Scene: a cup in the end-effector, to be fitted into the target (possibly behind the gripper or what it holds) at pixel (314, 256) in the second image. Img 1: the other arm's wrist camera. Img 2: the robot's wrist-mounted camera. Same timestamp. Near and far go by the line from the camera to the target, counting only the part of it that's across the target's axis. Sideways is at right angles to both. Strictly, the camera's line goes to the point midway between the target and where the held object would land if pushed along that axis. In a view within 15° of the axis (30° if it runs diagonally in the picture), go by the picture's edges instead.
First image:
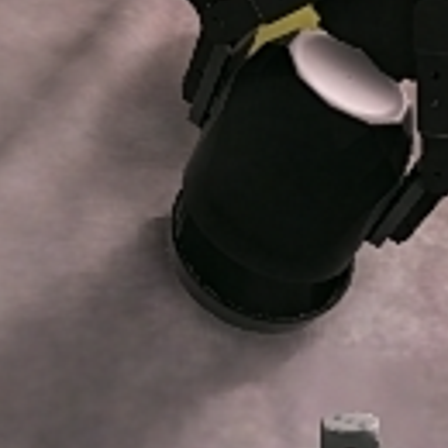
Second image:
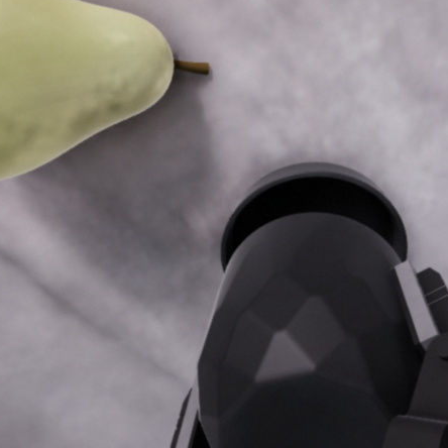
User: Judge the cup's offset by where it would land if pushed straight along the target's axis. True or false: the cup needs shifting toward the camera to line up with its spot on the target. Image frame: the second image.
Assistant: True
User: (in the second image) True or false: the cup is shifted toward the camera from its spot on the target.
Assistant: False
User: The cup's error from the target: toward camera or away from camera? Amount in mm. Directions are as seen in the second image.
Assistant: Away from camera, 4.7 mm.
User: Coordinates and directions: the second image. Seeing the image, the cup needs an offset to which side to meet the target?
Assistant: The right
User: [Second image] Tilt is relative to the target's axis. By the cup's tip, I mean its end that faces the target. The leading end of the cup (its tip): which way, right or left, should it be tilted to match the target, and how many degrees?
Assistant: Left, 4°
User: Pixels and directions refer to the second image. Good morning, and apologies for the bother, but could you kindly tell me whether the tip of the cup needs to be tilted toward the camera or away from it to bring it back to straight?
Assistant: Toward
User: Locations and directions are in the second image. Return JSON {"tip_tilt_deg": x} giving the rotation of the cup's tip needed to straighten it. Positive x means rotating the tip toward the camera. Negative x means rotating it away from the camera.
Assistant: {"tip_tilt_deg": 8}
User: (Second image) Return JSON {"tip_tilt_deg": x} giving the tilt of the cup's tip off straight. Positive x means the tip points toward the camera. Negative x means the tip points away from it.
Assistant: {"tip_tilt_deg": -8}
